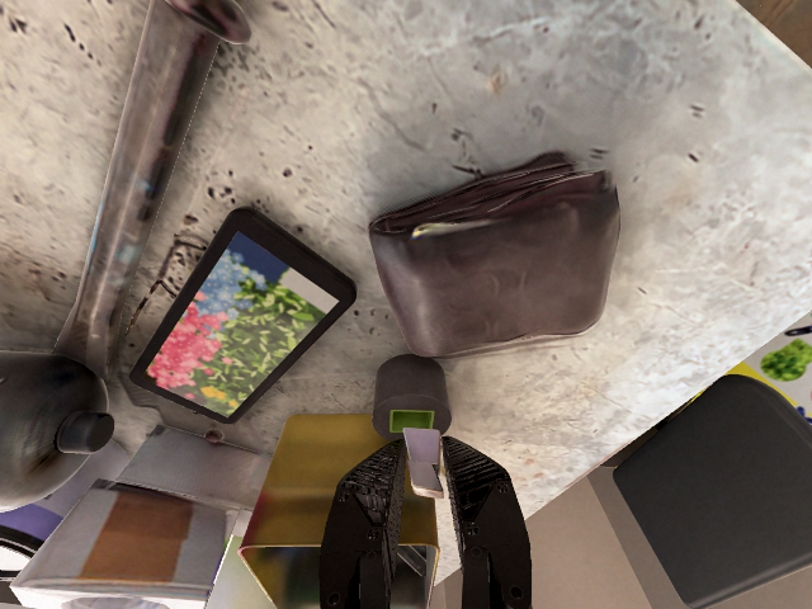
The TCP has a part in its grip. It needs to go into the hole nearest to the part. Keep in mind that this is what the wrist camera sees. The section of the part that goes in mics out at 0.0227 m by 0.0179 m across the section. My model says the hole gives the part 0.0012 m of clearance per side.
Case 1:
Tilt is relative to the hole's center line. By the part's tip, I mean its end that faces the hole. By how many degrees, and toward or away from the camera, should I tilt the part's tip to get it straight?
9 degrees, away from the camera.
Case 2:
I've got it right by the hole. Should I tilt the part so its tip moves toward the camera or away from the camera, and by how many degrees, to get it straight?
Tip away from the camera, 9°
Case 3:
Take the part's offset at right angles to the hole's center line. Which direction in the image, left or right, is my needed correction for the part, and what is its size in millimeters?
Left, 6.5 mm
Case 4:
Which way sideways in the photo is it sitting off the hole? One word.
right
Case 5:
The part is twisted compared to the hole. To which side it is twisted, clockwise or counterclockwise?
Counterclockwise
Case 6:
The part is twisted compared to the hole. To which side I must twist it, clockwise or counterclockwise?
Clockwise
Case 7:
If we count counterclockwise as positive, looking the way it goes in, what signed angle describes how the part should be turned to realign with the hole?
-8°
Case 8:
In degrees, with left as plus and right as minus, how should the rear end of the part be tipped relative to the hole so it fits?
-8°
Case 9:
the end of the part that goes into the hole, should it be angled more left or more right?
left
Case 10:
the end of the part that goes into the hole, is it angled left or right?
right
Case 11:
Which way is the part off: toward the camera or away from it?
Toward the camera, 5.2 mm.
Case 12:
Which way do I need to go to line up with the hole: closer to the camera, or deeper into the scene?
Deeper into the scene.
